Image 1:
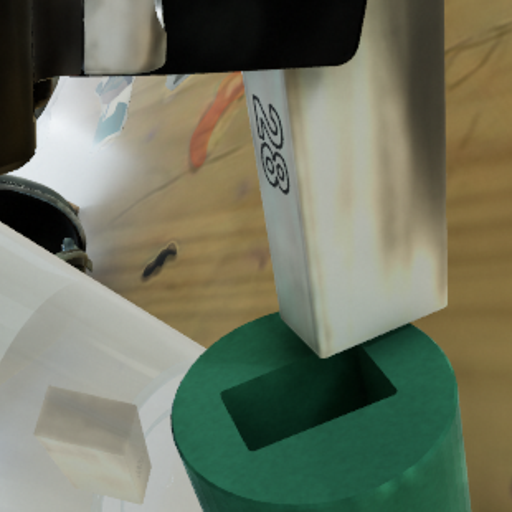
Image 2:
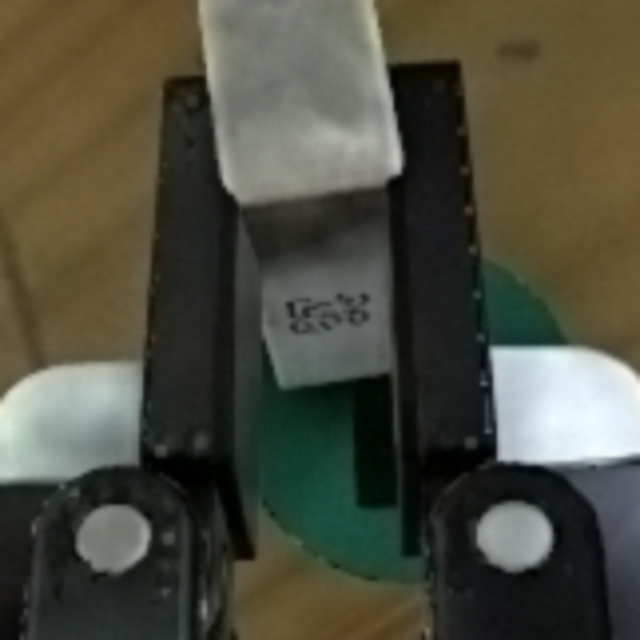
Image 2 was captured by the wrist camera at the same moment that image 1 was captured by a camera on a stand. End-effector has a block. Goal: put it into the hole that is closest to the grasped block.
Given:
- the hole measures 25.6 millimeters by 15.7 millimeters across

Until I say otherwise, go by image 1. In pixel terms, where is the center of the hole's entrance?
(304, 392)
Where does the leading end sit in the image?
(361, 313)
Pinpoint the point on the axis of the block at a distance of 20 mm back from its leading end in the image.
(353, 216)
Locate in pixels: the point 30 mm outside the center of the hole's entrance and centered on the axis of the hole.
(266, 249)
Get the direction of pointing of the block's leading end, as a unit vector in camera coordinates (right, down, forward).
[0.26, 0.79, 0.55]
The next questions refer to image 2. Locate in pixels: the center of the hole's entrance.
(412, 410)
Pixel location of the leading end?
(322, 294)
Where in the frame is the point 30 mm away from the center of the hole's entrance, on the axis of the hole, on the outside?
(425, 386)
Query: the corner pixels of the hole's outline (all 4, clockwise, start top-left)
(349, 319), (465, 313), (475, 502), (356, 508)
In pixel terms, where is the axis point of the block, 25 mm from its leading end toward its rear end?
(315, 239)
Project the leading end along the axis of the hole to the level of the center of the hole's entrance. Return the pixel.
(322, 296)
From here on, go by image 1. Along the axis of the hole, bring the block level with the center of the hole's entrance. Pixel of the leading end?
(362, 319)
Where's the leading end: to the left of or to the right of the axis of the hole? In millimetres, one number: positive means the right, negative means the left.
12.1
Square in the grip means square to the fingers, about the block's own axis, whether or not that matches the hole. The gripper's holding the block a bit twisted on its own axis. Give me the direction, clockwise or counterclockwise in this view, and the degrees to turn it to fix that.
Clockwise, 7°
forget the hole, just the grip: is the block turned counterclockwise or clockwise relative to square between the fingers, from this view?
counterclockwise
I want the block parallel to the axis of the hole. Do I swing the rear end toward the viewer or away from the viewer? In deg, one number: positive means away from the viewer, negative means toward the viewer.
-2
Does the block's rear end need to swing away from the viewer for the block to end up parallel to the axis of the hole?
no
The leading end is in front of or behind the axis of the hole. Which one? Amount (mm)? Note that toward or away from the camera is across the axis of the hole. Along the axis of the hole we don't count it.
behind, 15.6 mm
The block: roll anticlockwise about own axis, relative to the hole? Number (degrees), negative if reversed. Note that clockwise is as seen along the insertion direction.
7
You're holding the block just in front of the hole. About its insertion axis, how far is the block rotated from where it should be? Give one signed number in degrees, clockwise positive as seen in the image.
-7°
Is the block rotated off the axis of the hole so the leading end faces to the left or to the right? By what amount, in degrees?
left, 5°
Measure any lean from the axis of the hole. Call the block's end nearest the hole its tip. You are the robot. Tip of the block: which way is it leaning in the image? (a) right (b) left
b
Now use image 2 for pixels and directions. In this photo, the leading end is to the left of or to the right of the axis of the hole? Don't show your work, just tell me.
left
